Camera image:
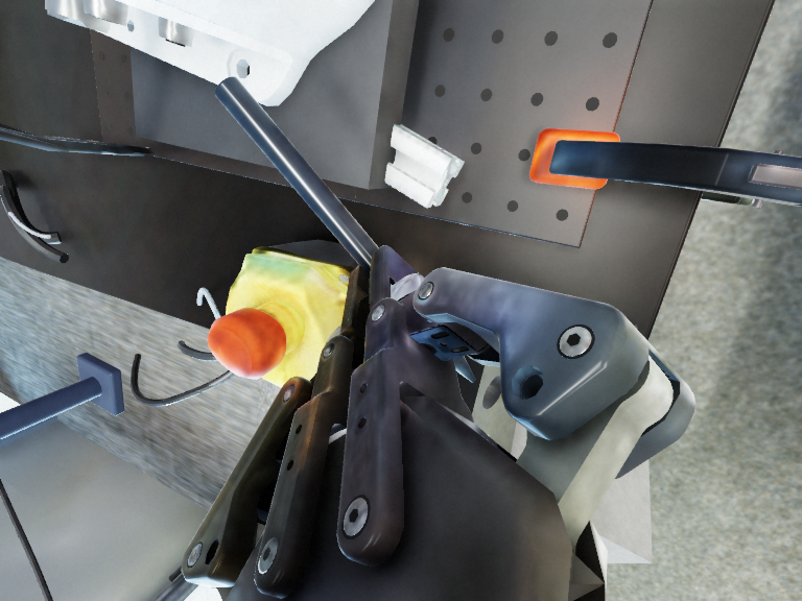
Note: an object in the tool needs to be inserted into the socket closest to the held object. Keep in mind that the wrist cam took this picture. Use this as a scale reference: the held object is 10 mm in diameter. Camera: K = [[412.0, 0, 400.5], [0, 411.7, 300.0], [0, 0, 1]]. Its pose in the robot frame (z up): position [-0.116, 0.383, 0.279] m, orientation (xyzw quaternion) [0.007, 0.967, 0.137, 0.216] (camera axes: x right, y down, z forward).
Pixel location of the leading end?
(474, 381)
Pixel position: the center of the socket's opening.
(493, 391)
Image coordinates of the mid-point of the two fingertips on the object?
(385, 273)
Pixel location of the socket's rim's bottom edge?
(484, 408)
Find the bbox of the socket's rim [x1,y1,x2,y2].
[482, 375, 504, 409]
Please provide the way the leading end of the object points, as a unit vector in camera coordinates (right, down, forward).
[0.64, 0.75, 0.16]
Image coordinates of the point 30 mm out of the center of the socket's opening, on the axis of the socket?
(430, 357)
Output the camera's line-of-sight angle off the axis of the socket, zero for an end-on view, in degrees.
68 degrees
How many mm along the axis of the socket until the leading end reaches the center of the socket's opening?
9 mm
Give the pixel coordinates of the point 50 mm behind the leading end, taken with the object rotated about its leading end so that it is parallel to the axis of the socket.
(366, 321)
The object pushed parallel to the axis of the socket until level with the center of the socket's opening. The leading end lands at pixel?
(493, 391)
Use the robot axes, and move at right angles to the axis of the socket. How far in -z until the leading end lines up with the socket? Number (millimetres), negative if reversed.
0
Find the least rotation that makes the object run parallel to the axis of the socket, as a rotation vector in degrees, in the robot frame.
[-8, -1, 19]
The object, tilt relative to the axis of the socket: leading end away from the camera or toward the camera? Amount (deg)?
Away, 6 degrees
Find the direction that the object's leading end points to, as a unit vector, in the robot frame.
[-0.55, 0.81, -0.20]
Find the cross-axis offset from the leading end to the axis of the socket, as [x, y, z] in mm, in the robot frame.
[-0.1, 0.0, 0.3]
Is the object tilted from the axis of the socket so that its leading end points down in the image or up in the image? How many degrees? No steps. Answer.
Down, 20 degrees
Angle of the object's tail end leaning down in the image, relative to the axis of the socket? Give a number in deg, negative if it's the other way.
-20
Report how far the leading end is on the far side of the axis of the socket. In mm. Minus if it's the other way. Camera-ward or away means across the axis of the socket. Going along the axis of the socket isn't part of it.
0
